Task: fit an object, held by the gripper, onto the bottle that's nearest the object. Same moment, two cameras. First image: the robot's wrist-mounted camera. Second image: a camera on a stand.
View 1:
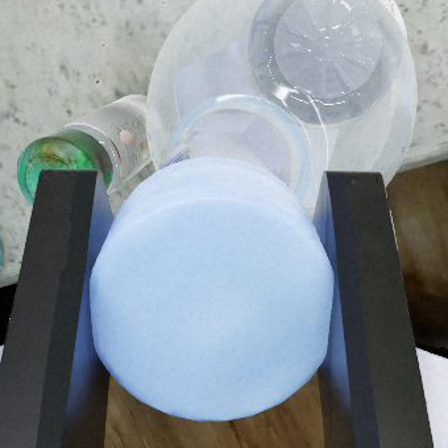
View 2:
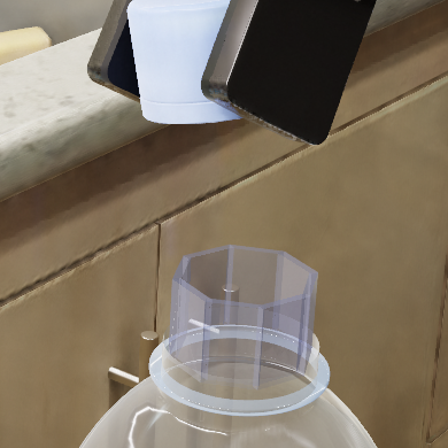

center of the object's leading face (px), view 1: [212, 259]
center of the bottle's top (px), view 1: [218, 191]
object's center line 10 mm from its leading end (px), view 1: [213, 286]
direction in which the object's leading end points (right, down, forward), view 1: [-0.02, -0.29, 0.96]
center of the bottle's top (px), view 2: [245, 275]
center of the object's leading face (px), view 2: [234, 101]
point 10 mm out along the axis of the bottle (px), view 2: [249, 220]
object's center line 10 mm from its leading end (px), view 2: [225, 41]
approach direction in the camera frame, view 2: [-0.07, 0.91, 0.40]
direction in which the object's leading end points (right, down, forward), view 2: [0.15, 0.96, 0.25]
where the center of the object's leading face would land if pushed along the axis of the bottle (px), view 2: [224, 261]
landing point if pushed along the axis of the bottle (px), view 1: [251, 193]
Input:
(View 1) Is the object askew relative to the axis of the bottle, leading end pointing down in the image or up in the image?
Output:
down
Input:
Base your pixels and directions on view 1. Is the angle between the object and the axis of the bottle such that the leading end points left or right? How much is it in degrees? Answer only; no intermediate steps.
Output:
14° left
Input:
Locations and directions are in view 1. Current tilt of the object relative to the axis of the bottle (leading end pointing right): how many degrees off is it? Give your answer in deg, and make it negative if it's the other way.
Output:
-14
